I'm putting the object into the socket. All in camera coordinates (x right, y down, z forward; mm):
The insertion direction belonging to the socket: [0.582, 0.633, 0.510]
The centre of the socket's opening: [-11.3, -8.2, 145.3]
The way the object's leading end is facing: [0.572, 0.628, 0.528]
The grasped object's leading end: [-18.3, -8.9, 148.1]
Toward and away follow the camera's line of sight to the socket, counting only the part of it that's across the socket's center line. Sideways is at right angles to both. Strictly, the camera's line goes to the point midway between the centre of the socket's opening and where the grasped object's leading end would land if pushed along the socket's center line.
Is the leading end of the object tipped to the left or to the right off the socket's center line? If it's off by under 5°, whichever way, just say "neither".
neither

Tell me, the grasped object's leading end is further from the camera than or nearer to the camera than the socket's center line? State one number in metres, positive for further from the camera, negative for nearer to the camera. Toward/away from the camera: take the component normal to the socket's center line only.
+0.005

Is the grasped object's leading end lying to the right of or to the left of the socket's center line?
Left

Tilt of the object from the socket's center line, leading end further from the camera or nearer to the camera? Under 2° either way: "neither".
neither
